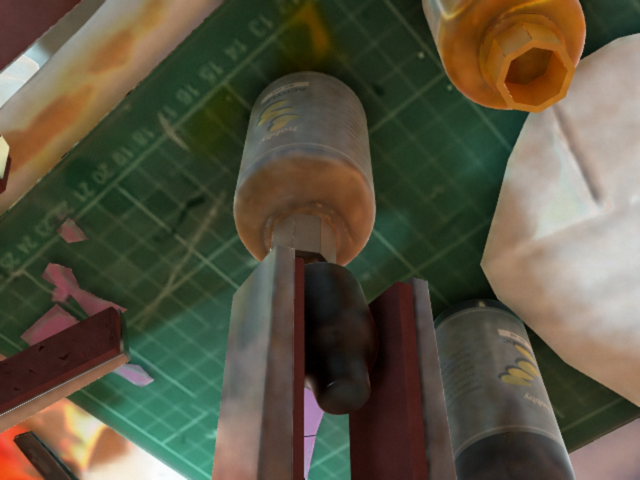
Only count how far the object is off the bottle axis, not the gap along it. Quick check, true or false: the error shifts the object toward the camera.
False
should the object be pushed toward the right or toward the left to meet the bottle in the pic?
toward the left
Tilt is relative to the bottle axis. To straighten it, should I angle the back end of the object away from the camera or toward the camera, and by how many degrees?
Toward the camera, 2.7 degrees
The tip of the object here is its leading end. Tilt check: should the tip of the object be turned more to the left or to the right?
right
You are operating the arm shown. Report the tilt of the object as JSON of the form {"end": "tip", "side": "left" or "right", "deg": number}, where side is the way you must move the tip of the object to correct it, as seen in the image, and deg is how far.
{"end": "tip", "side": "right", "deg": 12.1}
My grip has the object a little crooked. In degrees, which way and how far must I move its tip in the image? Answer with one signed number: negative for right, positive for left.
-12.1°
